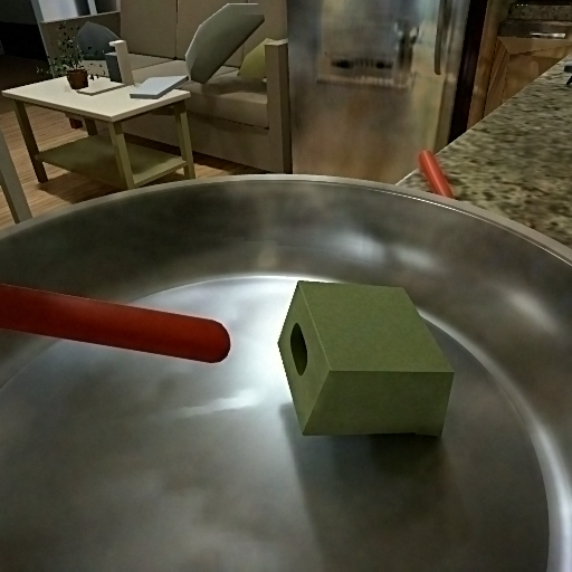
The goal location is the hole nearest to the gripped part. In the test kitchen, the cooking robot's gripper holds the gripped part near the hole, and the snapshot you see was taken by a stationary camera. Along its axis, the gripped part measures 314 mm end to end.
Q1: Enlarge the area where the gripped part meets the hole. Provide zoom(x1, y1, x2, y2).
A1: zoom(90, 170, 440, 520)
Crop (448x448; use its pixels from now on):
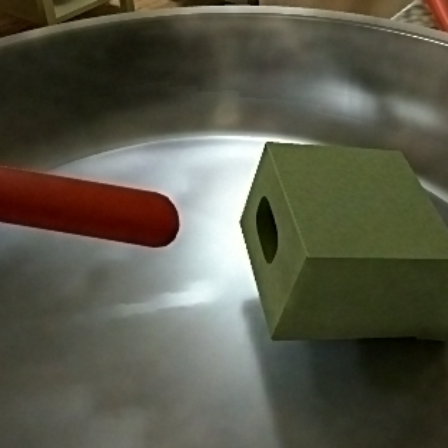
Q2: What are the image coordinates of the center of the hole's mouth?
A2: (266, 229)
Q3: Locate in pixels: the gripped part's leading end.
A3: (176, 222)
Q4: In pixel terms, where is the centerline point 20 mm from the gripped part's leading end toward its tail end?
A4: (103, 210)
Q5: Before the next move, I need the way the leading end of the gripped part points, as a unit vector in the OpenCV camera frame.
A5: [0.89, 0.20, 0.40]
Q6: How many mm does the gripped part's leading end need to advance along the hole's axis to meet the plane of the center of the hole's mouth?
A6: 28.3 mm
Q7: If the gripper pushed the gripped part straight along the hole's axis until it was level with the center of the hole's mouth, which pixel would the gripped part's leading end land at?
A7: (274, 225)
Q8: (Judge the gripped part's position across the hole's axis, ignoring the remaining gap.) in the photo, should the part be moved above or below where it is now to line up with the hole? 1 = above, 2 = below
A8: 2
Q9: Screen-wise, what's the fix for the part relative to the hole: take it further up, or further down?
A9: Take it further down on the screen.
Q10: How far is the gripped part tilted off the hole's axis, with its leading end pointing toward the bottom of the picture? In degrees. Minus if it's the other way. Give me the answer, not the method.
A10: 7
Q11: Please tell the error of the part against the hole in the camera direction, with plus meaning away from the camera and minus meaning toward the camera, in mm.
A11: -6.8 mm
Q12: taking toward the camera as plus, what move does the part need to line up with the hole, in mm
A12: -6.8 mm
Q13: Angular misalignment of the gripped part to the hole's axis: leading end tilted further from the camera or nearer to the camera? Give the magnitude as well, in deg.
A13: 7° further
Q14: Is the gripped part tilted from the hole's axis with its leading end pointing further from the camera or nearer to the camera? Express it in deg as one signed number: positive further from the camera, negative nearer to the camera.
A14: 7
